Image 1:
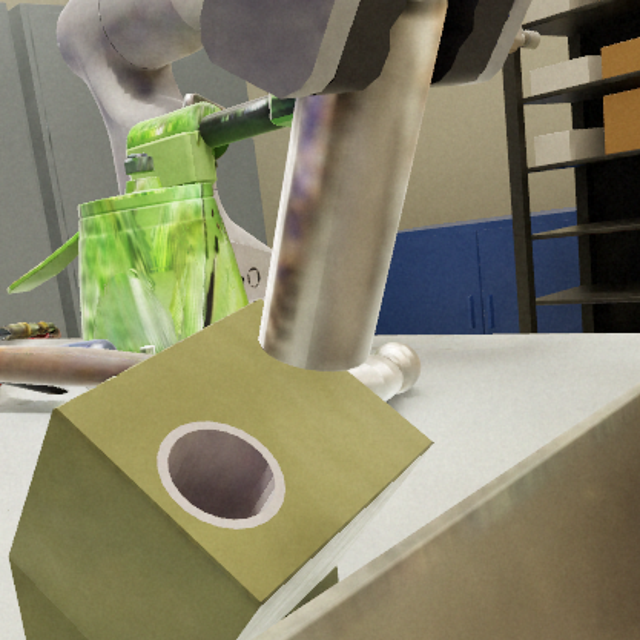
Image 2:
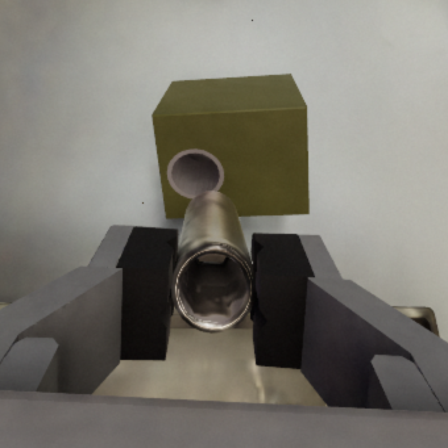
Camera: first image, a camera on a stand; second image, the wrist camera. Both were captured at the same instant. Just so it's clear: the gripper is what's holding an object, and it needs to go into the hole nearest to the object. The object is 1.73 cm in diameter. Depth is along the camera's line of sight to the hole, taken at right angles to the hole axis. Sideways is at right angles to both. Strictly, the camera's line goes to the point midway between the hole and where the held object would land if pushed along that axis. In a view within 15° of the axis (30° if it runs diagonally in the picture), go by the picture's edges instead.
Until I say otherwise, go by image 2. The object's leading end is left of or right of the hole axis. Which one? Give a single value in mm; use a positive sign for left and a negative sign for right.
-8.1
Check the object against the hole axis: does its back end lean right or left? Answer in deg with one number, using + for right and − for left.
1
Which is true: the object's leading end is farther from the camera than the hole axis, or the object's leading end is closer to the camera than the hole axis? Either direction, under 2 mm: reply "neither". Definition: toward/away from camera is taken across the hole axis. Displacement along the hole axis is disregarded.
neither
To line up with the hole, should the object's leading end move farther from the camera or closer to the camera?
Farther
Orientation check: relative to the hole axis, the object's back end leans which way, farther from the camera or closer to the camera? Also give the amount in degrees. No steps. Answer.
Closer, 22 degrees
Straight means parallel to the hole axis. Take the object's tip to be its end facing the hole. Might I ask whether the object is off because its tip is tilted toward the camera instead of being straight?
No
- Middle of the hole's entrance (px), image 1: [222, 472]
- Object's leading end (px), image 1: [313, 349]
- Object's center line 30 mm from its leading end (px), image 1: [350, 149]
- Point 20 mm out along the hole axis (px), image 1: [266, 392]
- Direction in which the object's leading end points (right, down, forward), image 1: [-0.12, 0.87, 0.49]
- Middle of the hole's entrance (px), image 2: [195, 174]
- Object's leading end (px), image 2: [211, 216]
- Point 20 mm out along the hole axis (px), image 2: [188, 205]
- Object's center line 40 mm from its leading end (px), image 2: [212, 267]
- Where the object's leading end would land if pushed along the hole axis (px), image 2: [216, 175]
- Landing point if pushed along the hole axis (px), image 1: [253, 453]
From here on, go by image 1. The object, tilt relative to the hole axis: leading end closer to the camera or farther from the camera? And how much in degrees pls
Closer, 13 degrees
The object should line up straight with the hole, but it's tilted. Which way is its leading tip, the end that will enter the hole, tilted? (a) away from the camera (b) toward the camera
b
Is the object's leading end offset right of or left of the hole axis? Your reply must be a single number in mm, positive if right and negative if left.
3.0
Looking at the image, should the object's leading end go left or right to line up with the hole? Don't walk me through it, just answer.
Left
